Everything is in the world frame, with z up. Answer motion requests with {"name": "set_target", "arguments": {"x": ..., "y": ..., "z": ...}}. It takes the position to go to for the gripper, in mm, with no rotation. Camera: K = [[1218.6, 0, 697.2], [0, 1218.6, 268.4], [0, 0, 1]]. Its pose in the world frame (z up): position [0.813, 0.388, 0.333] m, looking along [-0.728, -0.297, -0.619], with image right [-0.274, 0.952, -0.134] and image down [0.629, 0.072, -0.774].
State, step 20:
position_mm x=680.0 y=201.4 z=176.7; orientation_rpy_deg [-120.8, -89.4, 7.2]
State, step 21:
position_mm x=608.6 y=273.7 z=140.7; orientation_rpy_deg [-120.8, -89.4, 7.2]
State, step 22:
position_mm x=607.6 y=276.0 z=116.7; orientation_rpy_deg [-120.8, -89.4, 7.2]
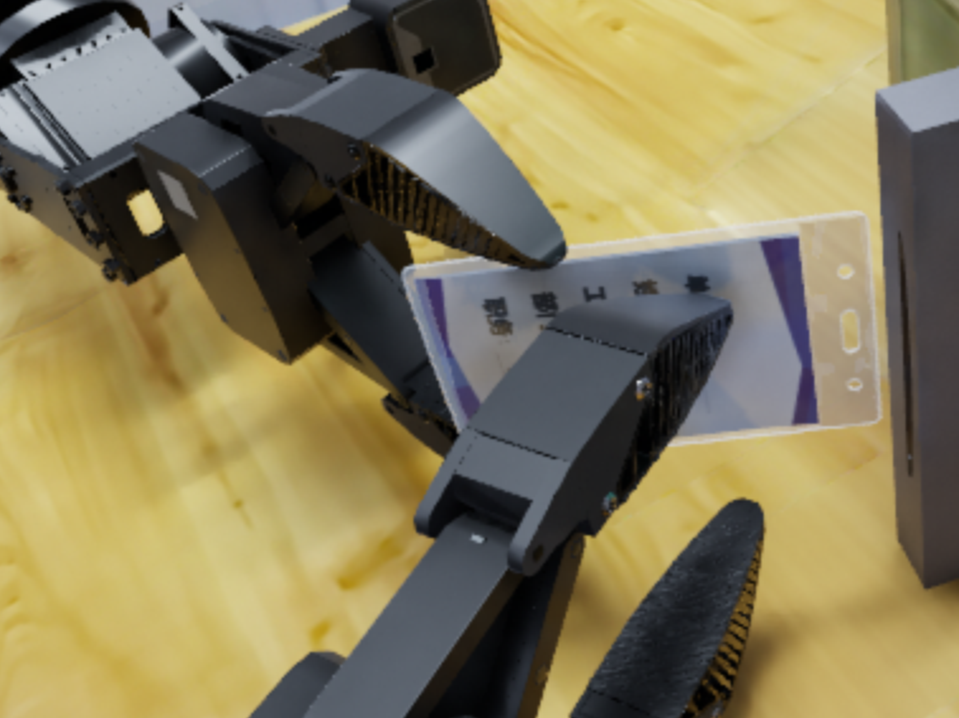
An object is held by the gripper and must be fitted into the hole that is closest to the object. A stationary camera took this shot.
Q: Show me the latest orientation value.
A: [-120.8, -89.4, 7.2]
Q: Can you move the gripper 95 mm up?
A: {"name": "set_target", "arguments": {"x": 607.6, "y": 276.0, "z": 211.7}}
